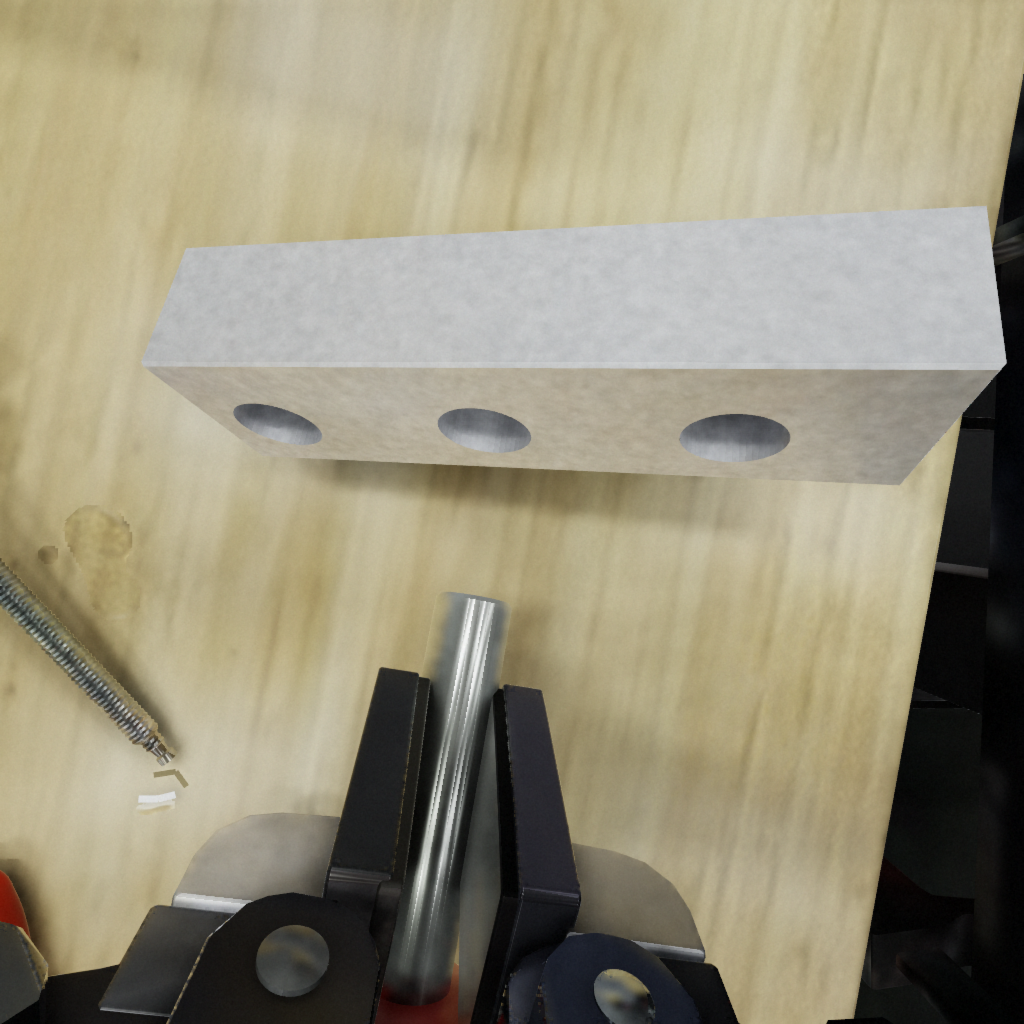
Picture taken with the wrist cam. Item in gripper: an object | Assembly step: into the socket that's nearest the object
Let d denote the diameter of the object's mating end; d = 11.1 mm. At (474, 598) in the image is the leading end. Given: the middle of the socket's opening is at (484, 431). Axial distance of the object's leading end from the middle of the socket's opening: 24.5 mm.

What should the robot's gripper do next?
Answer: Tilt the object's back end 6 degrees to the near side, pivoting on its leading end. Move the object 3 mm left and 4 mm to the near side. Then slide it straight in.

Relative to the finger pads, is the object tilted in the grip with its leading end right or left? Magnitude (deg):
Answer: Left, 1 degree
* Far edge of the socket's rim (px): (481, 451)
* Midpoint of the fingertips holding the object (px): (449, 743)
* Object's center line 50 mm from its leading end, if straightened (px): (404, 1011)
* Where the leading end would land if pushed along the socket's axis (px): (500, 445)
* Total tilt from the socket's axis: 6 degrees
